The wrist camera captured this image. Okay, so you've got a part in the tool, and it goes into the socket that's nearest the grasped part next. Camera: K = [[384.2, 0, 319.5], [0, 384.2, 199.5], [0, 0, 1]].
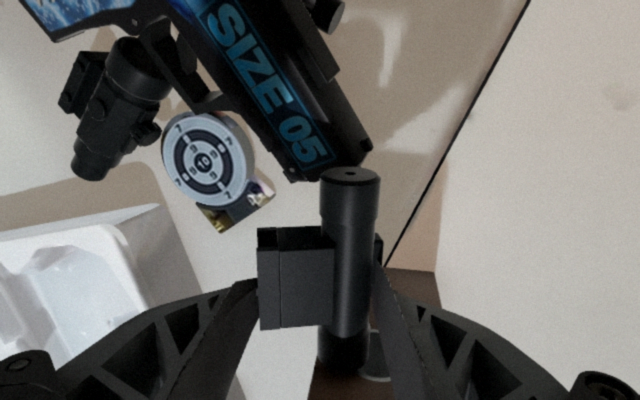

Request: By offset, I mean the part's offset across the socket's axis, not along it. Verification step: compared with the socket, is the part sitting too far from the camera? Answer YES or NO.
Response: NO

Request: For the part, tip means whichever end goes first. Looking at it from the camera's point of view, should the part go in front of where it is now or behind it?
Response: behind

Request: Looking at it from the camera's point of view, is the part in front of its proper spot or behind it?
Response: front

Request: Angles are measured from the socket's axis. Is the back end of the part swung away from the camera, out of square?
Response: Yes

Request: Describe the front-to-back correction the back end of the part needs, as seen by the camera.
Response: Leaning toward the camera

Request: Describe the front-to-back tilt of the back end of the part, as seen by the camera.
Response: Leaning away from the camera

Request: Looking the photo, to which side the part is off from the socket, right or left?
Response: Left

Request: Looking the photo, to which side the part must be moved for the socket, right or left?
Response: Right
